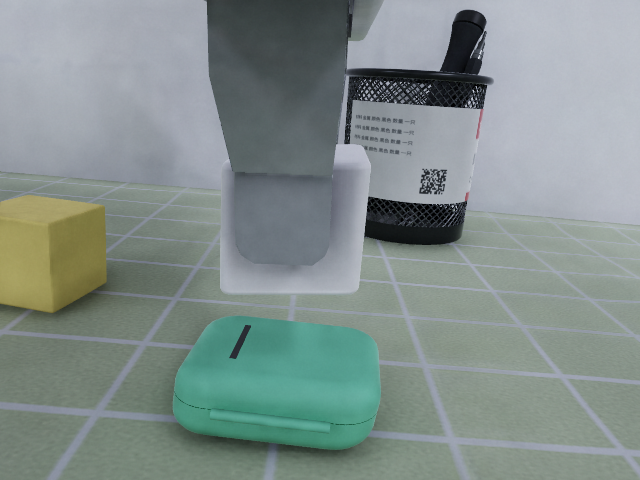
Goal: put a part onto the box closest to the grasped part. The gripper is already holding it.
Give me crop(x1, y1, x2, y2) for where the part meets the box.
crop(170, 180, 470, 480)
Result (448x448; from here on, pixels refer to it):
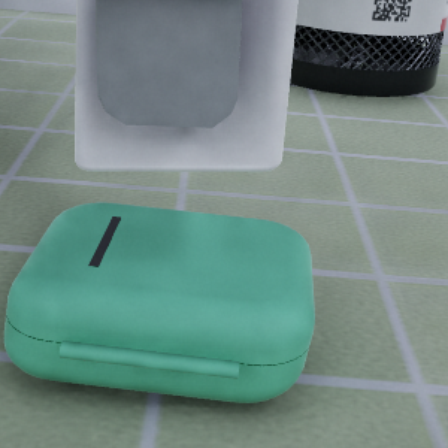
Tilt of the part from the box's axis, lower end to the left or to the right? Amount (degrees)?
6 deg right
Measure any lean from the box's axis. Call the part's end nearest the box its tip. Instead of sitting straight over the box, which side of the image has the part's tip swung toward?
Right
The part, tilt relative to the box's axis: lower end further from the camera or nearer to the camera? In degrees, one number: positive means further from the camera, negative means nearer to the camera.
1
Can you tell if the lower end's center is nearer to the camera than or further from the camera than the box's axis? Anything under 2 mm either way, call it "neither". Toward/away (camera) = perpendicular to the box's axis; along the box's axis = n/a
neither
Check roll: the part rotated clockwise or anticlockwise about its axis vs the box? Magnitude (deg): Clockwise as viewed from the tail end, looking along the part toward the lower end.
2 deg anticlockwise
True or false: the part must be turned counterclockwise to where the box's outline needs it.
False
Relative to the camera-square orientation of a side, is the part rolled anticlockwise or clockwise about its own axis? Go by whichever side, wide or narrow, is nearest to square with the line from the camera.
Clockwise
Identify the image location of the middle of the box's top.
(174, 247)
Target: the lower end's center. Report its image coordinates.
(183, 137)
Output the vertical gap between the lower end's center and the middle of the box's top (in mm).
20.9
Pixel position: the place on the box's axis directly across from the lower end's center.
(183, 137)
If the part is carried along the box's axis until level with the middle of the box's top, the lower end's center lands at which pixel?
(175, 248)
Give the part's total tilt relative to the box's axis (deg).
6
